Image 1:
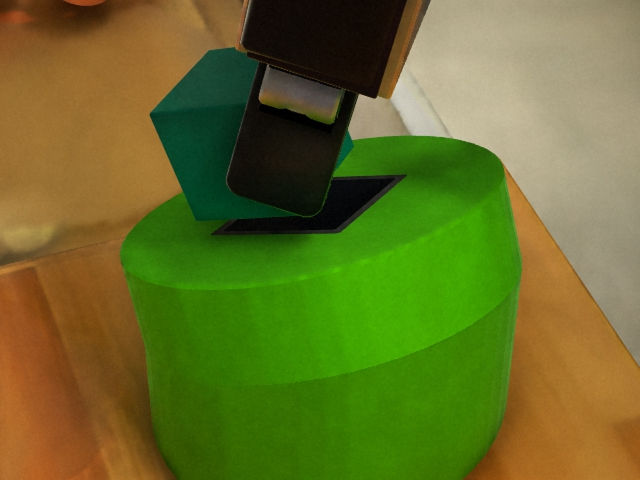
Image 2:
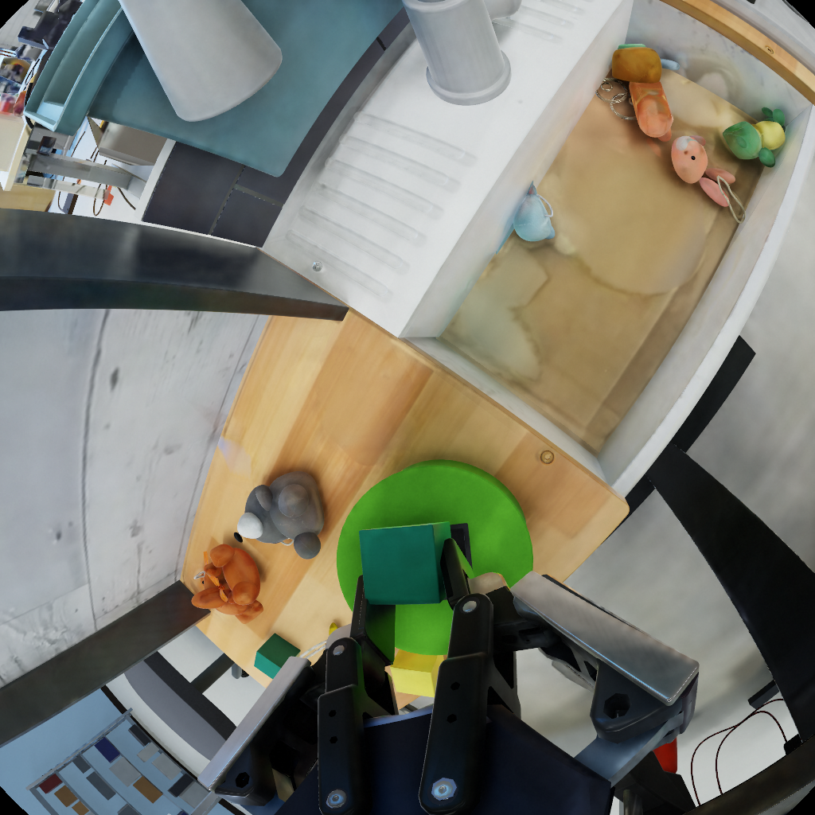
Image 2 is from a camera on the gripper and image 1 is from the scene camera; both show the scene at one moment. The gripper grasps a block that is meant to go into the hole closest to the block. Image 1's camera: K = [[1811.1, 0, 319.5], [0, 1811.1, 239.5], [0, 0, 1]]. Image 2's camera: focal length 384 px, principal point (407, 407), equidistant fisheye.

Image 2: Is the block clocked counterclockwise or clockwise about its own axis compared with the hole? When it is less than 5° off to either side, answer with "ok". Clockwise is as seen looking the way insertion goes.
ok
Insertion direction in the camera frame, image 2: [0.13, 0.24, 0.96]
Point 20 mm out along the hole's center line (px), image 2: (430, 572)
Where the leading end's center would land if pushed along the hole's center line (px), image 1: (282, 212)
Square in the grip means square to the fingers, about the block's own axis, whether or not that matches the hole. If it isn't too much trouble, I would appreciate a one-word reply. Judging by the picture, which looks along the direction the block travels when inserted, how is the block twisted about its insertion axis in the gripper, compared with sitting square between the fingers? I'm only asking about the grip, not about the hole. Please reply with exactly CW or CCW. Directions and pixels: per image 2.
CW
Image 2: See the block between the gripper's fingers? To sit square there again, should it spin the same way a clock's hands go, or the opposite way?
It should spin the opposite way to a clock's hands, by 18°.
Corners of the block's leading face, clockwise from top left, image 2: (386, 527), (449, 521), (456, 587), (392, 590)
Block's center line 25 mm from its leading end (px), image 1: (237, 90)
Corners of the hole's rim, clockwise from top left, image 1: (222, 231), (286, 181), (396, 178), (335, 229)
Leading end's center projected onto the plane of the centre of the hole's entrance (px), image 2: (422, 555)
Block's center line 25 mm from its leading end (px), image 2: (401, 565)
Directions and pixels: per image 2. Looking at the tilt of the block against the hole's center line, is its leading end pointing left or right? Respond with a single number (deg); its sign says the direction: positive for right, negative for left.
11
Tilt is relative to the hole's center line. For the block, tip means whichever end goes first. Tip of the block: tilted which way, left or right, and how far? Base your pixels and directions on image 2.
11° to the right
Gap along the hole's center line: 7.1 mm
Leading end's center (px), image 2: (420, 557)
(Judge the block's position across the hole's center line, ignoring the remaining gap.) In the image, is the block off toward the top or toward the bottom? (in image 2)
Top
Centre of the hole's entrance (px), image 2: (433, 564)
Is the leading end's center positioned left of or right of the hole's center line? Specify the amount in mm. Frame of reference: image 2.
Left, 5.1 mm
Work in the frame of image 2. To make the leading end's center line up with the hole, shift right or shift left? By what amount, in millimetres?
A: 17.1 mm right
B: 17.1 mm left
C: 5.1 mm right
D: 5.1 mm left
C
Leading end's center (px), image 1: (275, 184)
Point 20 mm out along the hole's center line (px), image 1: (290, 123)
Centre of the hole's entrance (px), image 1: (309, 204)
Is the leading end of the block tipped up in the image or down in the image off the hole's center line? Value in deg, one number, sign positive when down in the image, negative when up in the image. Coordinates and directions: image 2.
1
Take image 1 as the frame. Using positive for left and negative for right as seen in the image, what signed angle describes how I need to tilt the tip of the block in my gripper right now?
8°
